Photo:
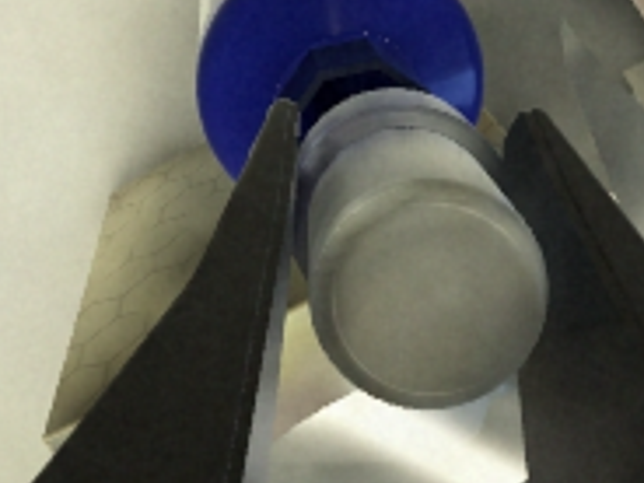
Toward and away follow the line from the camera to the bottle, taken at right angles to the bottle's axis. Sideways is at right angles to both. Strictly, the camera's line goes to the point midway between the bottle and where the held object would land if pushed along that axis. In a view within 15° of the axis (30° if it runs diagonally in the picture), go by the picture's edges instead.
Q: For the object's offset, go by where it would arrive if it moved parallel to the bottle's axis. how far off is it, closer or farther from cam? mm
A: farther, 5.3 mm

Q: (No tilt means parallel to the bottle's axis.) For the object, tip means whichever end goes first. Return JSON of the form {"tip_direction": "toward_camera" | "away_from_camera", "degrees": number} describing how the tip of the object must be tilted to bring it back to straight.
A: {"tip_direction": "toward_camera", "degrees": 11}

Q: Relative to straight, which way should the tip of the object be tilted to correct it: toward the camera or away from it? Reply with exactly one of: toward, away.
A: toward

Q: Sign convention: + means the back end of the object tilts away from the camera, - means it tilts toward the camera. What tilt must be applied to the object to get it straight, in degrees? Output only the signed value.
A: +11
